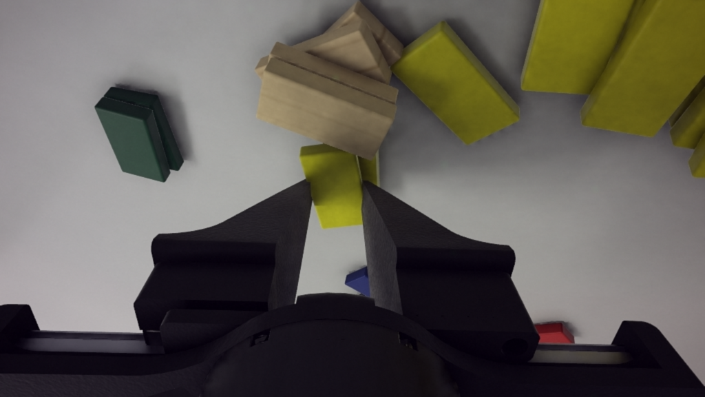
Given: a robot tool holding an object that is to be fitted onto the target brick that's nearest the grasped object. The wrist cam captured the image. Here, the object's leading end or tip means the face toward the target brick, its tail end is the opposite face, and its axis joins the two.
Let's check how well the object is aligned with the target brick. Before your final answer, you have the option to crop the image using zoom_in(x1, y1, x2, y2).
zoom_in(250, 80, 420, 250)
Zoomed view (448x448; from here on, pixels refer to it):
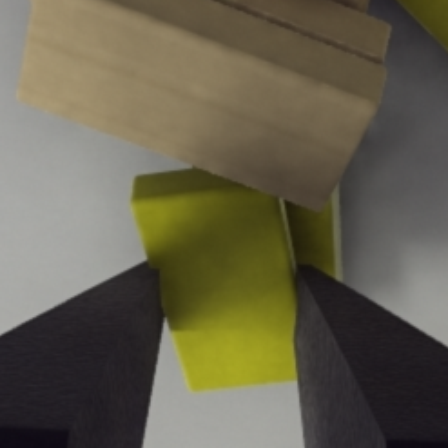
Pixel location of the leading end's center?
x=229, y=268
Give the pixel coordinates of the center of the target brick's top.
x=266, y=252
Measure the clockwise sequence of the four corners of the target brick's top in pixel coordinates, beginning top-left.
x=186, y=151, x=332, y=168, x=334, y=338, x=212, y=321
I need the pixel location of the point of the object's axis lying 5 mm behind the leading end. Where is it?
x=228, y=290
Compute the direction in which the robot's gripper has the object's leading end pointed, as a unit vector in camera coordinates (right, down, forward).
[-0.01, -0.71, 0.71]
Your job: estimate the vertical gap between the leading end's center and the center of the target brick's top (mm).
4.6
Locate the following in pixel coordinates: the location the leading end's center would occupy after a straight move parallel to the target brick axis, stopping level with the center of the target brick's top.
x=235, y=246
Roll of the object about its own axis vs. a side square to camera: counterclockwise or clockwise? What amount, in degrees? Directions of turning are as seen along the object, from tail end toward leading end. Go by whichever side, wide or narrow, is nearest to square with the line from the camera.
12° counterclockwise
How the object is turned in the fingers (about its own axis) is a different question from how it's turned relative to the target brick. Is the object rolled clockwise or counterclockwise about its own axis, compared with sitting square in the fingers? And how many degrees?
12° counterclockwise
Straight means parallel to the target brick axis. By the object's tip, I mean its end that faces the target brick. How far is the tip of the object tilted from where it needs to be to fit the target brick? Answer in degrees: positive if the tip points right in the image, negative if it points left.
-10°
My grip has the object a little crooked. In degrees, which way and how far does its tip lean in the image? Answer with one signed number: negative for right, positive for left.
10°
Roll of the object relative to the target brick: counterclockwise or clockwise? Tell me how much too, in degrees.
7° counterclockwise
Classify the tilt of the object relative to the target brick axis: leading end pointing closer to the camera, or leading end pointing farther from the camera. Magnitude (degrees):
10° farther
